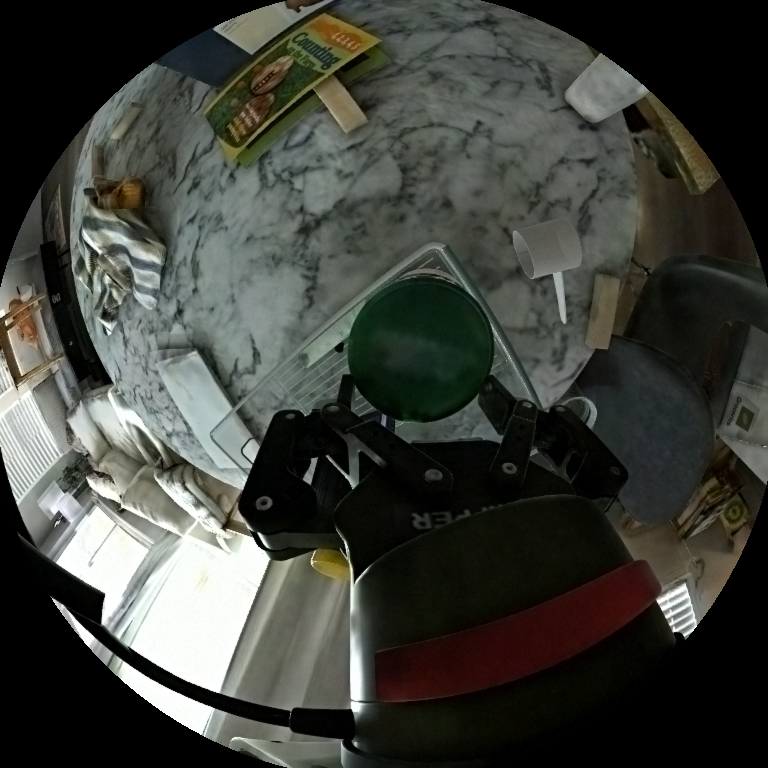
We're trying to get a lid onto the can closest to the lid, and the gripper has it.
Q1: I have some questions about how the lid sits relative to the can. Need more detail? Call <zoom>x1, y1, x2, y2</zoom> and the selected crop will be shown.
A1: <zoom>270, 190, 550, 470</zoom>
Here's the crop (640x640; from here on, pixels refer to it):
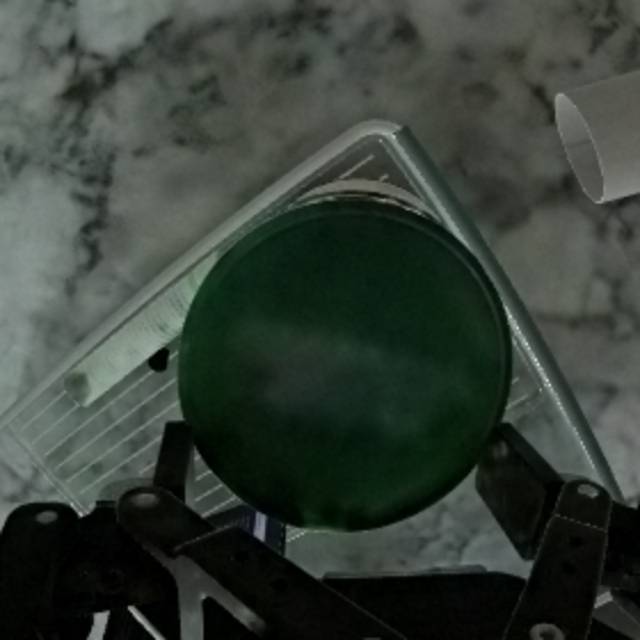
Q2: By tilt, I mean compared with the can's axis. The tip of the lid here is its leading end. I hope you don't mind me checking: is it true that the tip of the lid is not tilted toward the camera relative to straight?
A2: Yes
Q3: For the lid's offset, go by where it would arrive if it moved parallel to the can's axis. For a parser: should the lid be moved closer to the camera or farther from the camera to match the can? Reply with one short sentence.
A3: It should be moved farther from the camera.
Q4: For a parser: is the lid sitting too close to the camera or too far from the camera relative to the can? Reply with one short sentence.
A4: It is too close to the camera.
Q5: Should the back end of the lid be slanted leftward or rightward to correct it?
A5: It should be slanted leftward.
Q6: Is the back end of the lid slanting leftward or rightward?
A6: It slants rightward.
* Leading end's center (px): (348, 372)
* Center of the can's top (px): (353, 323)
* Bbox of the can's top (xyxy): [222, 190, 485, 440]
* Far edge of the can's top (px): (339, 440)
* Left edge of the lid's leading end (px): (176, 361)
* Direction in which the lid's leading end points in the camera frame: [-0.05, -0.37, 0.93]
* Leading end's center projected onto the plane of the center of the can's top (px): (355, 318)
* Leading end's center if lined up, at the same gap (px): (347, 378)
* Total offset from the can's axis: 1.7 mm
